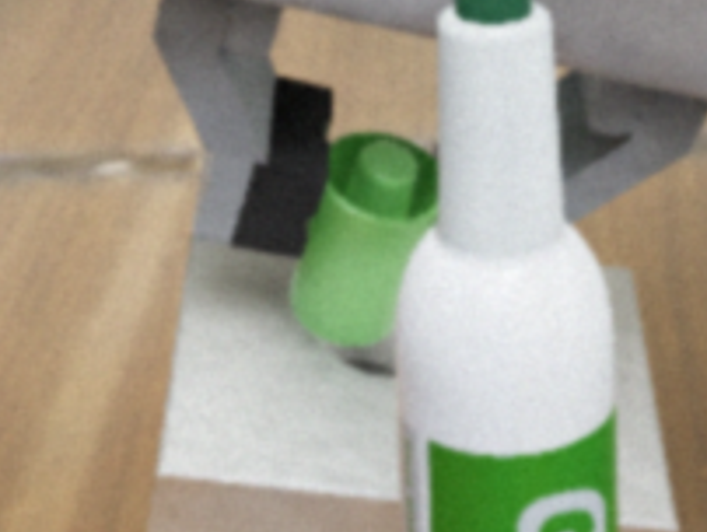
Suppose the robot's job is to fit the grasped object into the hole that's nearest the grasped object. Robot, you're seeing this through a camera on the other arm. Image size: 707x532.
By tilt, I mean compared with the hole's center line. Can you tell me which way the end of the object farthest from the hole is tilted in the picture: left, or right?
Right
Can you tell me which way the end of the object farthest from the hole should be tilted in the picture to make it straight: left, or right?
Left
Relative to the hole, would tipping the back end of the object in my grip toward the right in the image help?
No
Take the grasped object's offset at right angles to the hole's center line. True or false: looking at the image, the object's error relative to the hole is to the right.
False
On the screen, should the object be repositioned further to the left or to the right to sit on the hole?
It should be repositioned further to the right.
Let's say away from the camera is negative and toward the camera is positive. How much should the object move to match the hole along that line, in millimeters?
-1 mm
